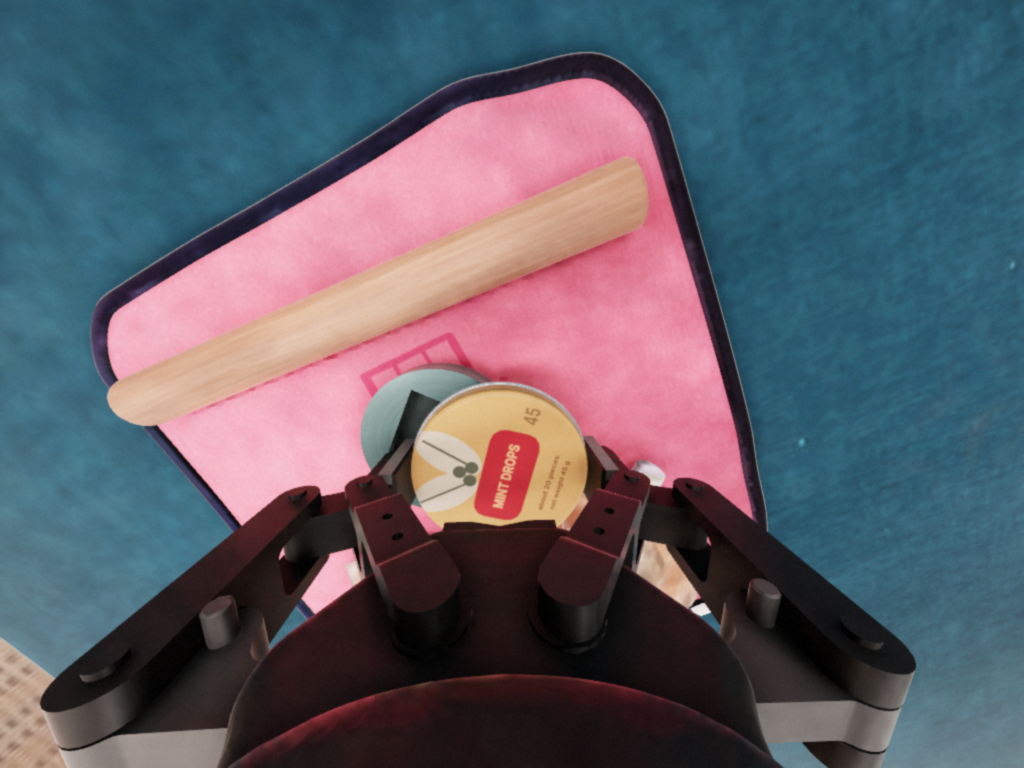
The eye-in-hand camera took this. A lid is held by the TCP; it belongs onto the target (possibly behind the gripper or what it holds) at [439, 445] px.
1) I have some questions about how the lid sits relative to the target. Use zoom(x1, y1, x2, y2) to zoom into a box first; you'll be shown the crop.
zoom(260, 180, 710, 630)
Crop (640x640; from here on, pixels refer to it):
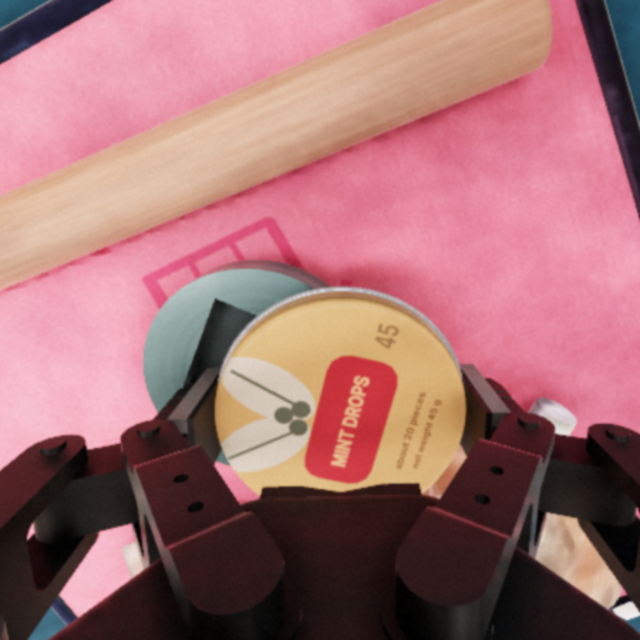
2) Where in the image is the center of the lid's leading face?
[341, 404]
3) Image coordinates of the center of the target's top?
[254, 377]
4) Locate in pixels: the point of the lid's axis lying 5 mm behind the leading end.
[341, 413]
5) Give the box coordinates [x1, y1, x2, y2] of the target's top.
[142, 268, 366, 470]
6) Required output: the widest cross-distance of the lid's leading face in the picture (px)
246
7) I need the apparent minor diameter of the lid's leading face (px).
219
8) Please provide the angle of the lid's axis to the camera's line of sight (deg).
30
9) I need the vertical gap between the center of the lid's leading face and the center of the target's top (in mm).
7.0
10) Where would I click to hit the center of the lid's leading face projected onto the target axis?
[249, 387]
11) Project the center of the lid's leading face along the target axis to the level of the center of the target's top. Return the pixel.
[342, 393]
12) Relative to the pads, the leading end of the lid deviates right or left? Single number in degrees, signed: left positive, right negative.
0
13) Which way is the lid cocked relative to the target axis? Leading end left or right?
Left
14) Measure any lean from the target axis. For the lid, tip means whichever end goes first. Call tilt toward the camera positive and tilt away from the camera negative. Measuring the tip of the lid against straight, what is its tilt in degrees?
-2°
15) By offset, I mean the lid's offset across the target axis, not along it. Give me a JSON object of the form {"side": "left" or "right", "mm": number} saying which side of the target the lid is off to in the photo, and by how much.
{"side": "right", "mm": 29.4}
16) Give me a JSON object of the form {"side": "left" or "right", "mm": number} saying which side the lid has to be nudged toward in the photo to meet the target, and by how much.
{"side": "left", "mm": 29.4}
